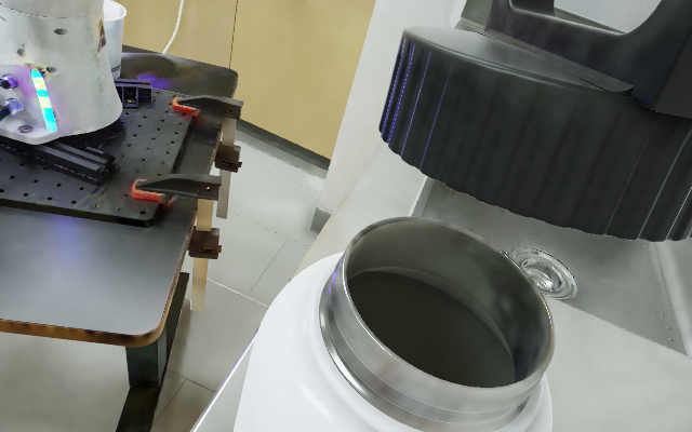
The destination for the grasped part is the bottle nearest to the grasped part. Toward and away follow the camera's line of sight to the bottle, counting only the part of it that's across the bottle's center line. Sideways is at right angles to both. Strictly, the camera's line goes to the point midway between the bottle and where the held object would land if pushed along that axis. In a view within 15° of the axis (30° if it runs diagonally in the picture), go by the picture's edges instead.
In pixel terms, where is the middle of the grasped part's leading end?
[530, 162]

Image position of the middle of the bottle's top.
[449, 289]

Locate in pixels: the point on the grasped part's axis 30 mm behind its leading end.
[585, 19]

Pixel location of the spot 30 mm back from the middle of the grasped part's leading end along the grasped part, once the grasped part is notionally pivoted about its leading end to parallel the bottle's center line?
[609, 29]

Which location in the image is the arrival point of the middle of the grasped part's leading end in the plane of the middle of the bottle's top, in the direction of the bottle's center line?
[464, 273]

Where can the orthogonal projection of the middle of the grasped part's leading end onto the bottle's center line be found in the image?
[516, 174]

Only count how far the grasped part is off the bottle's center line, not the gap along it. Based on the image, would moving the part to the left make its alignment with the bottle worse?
No

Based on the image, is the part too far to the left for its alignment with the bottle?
No

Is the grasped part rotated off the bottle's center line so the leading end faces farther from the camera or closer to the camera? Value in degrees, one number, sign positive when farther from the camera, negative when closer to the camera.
-9

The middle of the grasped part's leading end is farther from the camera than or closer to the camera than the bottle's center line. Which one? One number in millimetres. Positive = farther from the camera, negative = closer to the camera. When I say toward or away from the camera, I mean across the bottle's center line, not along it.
8.6

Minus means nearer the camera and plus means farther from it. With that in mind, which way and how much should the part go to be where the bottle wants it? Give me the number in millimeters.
-8.6 mm

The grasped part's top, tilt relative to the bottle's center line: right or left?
left
